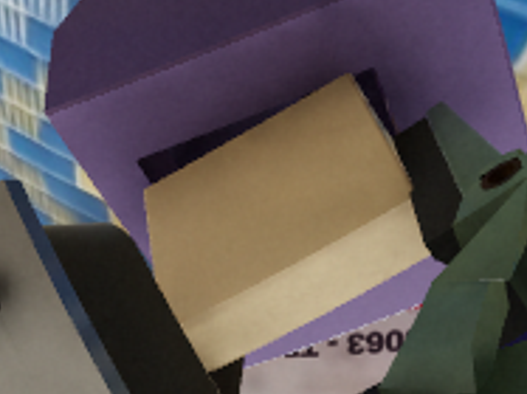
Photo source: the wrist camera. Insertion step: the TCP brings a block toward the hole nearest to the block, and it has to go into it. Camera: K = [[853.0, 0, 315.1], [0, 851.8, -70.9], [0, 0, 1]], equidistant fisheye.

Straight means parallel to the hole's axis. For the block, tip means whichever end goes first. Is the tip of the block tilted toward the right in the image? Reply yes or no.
no

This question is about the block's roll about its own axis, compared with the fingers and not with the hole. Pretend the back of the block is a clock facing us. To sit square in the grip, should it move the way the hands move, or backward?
It should move backward, 3.8°.

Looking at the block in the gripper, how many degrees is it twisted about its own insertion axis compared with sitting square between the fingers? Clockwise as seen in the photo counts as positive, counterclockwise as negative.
3.8°

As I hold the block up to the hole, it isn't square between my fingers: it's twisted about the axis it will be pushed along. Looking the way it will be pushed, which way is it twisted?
Clockwise

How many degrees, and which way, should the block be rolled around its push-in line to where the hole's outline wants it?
7.9° clockwise.

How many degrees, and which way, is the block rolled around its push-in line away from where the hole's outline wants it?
7.9° counterclockwise.

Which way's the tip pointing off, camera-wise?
Away from the camera.

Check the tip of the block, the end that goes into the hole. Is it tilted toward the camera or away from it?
Away from it
